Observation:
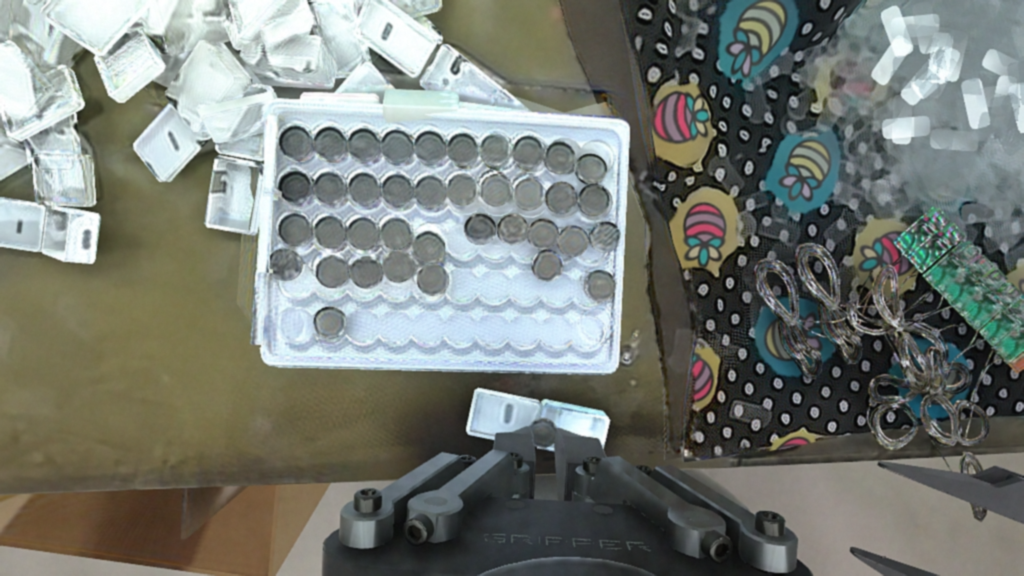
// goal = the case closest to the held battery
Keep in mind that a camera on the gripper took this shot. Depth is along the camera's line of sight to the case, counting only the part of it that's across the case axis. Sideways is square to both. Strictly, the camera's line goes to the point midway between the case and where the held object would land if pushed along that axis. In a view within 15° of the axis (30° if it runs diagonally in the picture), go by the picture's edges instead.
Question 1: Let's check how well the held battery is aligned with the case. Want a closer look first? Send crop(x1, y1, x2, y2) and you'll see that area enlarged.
crop(410, 320, 660, 570)
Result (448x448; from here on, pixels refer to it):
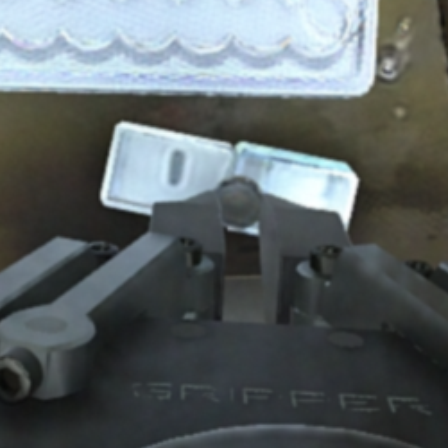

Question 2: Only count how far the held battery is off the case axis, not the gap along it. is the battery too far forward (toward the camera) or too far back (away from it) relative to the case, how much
too far forward, 6.9 mm

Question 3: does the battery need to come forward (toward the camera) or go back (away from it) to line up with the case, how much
back, 6.9 mm

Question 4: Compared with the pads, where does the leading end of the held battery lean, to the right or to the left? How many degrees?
Hard to tell from this view: somewhere between 8 deg left and 22 deg right. A closer look or another angle would help.
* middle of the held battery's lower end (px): (237, 199)
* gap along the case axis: 3.5 mm
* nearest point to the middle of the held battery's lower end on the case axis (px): (294, 206)
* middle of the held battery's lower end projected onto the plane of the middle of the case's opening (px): (235, 194)
